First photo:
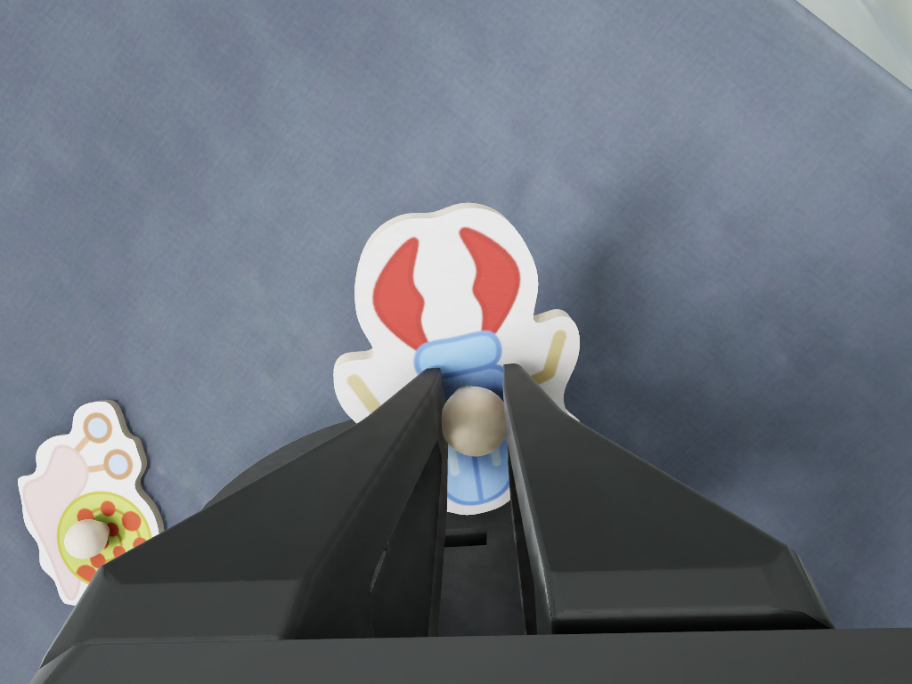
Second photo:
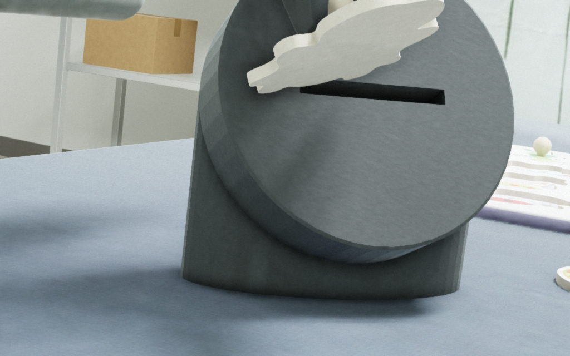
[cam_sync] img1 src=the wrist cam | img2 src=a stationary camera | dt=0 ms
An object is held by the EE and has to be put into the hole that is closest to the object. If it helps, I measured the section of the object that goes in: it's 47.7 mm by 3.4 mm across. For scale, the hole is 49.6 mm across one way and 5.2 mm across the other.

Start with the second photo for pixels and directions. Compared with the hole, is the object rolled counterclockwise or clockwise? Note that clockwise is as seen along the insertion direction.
counterclockwise
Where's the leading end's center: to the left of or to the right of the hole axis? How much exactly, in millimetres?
left, 24.5 mm
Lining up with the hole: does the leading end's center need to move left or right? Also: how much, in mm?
right, 24.5 mm
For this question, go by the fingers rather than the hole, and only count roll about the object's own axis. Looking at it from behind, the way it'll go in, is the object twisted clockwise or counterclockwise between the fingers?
counterclockwise
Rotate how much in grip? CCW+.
-13°
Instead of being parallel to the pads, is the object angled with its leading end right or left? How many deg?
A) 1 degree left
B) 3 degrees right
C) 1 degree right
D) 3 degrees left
D
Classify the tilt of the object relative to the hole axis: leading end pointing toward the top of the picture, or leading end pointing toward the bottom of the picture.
up
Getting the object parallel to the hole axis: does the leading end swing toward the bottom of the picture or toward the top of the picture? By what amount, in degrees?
down, 2 degrees
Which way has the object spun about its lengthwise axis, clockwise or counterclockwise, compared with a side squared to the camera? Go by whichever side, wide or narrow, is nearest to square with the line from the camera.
clockwise
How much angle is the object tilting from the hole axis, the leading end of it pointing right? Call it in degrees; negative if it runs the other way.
0
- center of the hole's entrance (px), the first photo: (376, 542)
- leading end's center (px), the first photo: (481, 509)
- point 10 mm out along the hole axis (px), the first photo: (367, 509)
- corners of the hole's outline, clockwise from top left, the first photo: (274, 539), (487, 526), (486, 545), (267, 557)
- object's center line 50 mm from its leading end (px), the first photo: (447, 298)
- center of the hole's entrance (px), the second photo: (374, 91)
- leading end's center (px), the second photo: (308, 80)
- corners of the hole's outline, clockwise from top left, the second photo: (299, 77), (444, 89), (445, 105), (300, 93)
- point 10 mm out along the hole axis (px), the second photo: (387, 80)
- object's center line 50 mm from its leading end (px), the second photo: (378, 21)
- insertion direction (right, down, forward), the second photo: [-0.33, 0.25, 0.91]
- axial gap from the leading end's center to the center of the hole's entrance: 7.0 mm
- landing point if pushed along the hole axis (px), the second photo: (300, 88)
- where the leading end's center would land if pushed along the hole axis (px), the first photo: (485, 532)
